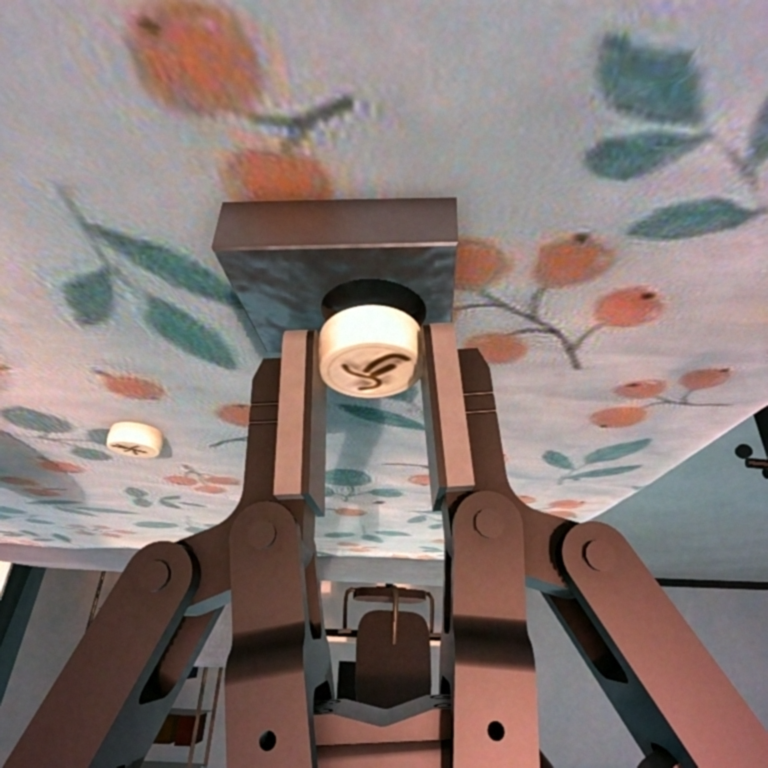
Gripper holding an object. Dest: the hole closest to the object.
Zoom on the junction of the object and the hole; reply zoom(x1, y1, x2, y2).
zoom(220, 220, 470, 470)
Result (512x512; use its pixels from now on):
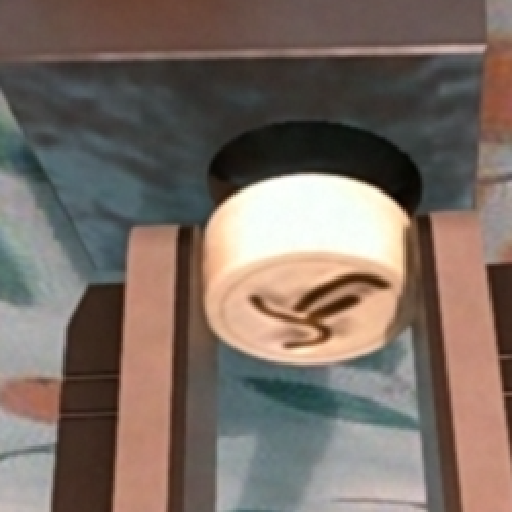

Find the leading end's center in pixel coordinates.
(308, 239)

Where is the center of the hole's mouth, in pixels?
(314, 189)

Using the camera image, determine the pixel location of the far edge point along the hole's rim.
(311, 246)

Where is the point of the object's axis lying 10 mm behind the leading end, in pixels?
(310, 311)

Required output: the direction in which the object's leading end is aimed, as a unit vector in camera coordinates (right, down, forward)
[-0.04, -0.85, 0.53]

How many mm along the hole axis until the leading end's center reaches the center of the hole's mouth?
12.4 mm

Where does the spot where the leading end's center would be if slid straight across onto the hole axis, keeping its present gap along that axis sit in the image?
(310, 272)

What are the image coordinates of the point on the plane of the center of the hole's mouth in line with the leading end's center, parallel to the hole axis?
(313, 154)

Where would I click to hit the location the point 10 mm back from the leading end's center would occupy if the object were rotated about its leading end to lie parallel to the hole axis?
(304, 314)

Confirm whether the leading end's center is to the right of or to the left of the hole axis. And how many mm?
Left, 0.4 mm

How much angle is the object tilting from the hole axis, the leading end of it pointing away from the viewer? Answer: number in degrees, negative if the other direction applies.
5

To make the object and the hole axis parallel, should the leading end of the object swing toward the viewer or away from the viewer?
Toward

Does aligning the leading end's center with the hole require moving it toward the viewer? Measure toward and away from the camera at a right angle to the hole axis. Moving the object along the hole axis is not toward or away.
No

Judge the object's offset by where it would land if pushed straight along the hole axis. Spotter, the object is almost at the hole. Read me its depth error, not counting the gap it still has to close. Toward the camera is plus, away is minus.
+7.3 mm
